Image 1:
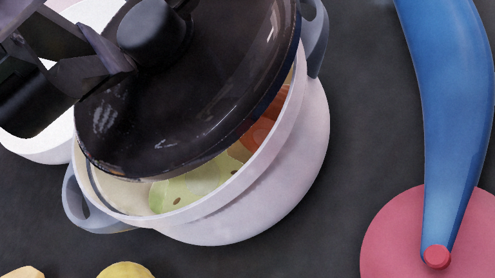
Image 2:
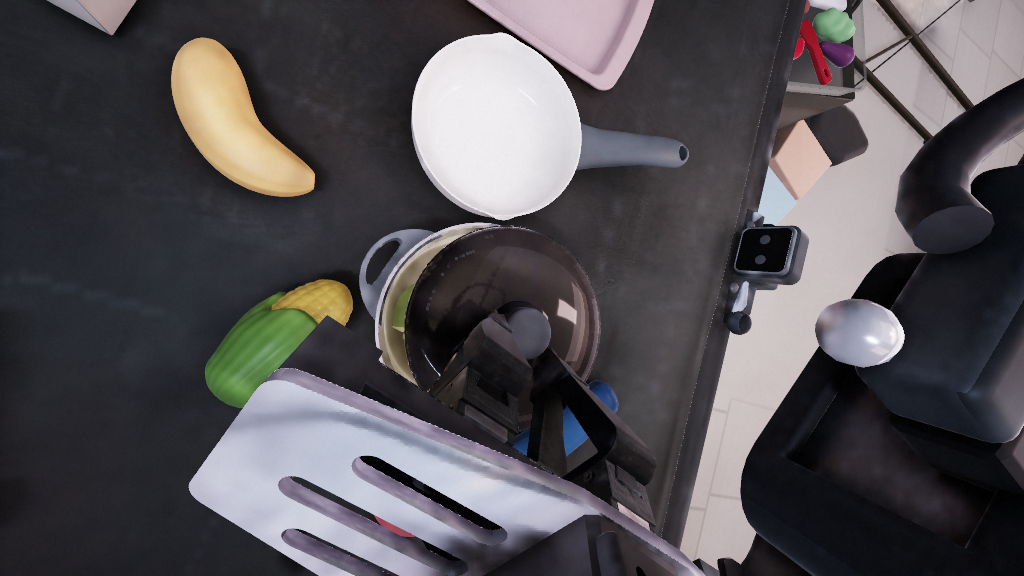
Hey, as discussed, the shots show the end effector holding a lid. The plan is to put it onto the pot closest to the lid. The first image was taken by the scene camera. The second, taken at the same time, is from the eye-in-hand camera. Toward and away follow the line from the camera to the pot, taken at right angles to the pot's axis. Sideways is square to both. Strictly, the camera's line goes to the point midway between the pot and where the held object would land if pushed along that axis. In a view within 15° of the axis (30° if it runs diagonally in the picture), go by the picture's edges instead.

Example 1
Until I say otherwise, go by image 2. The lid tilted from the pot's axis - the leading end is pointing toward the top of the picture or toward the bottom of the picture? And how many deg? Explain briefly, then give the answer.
Leading end at (508, 327)
20 mm back along its center line: (521, 331)
If it were straight, that would be at (521, 332)
The difference has a component of 1.1 px toward the top of the picture
At about 1.94 px/mm, that's 1.1 / 1.94 = 0.6 mm
Its back end leans asin(0.6 / 20) = 2° that way, so its leading end points toward the bottom of the picture
Answer: down, 2°

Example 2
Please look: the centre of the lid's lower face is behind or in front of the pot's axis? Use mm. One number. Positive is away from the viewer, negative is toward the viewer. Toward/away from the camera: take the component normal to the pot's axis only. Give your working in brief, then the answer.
Image 2: leading end at (508, 327), pot at (484, 326)
Image 1: leading end at (183, 63), pot at (174, 92)
Let g be the gap along the axis, d the offset away from image 2's camera, and s the offset downward in image 2
s ≈ -3.4 mm
In image 2 it looks 12.7 mm out along the axis: 0.3 g + 0.95 d + 0.03 s = 12.7
In image 1 it looks 5.6 mm out along the axis: 0.77 g + 0.05 d - 0.64 s = 5.6
Solving: g = 3.6 mm, d = 12.3 mm
Answer: 12.3
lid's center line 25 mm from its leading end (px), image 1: (147, 28)
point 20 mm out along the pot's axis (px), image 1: (146, 67)
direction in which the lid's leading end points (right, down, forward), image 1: [0.50, 0.47, 0.73]
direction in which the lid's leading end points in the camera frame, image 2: [-0.35, 0.02, 0.94]
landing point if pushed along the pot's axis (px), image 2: (506, 327)
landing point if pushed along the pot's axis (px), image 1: (187, 68)
